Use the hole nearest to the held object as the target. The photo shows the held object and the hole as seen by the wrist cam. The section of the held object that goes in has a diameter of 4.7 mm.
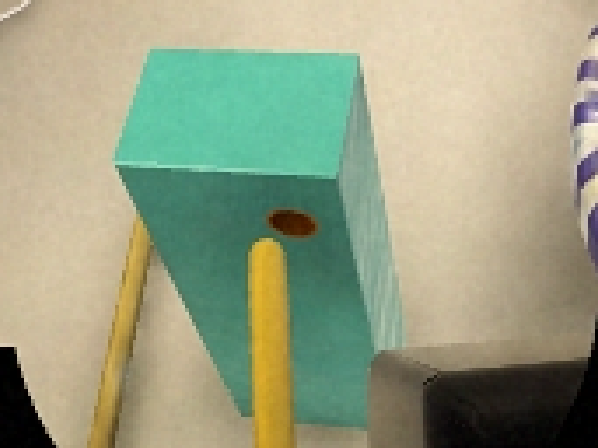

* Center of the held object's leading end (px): [266, 245]
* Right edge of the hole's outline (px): [314, 228]
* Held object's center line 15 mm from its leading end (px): [271, 351]
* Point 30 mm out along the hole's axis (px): [248, 430]
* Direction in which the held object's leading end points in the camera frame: [-0.03, -0.78, 0.62]
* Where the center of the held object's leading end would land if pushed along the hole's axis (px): [276, 203]
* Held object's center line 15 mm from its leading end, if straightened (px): [243, 350]
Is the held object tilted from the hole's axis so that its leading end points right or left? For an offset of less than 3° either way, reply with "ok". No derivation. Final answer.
Left
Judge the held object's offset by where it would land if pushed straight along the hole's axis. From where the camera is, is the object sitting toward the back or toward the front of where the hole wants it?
front
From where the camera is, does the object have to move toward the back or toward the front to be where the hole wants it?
back
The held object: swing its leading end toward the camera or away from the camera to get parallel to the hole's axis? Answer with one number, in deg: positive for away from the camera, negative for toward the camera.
-2
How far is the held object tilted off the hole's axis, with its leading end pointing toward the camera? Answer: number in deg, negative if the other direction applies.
-2
